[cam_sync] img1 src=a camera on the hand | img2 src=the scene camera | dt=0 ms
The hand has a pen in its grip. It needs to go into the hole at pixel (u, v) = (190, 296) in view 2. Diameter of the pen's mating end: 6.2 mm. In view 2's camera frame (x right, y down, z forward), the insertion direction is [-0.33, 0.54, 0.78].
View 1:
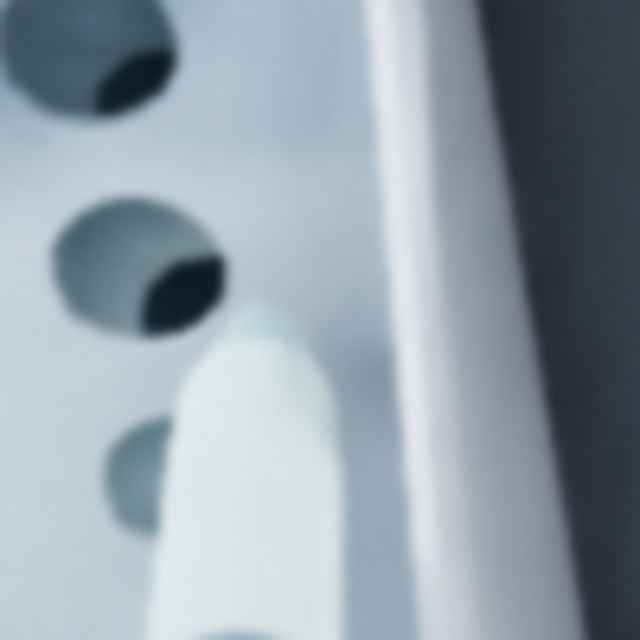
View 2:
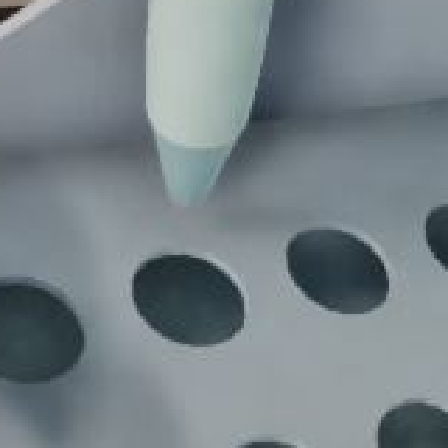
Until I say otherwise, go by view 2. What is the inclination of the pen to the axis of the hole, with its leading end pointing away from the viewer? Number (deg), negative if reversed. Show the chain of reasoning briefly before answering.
If it were straight, the pen would be seen about 42° from end-on
It's seen about 40° from end-on
Its back end leans 42 - 40 = 2° toward the viewer, so its leading end points away from the viewer
So: 2
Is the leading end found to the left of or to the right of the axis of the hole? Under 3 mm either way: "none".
Left
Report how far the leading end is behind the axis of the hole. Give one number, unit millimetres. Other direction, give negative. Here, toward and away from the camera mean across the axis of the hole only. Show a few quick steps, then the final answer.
View 2: leading end at (185, 207), hole at (190, 296)
View 1: leading end at (262, 312), hole at (138, 273)
Let g be the gap along the axis, d the offset away from view 2's camera, and s the offset to the right in view 2
s ≈ -3.7 mm
In view 2 it looks 8.0 mm out along the axis: 0.62 g + 0.78 d + 0.02 s = 8.0
In view 1 it looks 8.3 mm across the axis (right is positive): 0.94 d - 0.34 s = 8.3
Solving: g = 3.6 mm, d = 7.5 mm
So: 7.5
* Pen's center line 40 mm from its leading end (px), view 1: (245, 622)
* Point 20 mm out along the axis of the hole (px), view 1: (106, 451)
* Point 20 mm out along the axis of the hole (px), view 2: (245, 165)
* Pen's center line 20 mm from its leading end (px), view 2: (203, 60)
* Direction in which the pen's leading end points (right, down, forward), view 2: [-0.18, 0.56, 0.81]
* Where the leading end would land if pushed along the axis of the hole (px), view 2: (177, 228)
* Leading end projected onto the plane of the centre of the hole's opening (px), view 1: (265, 283)
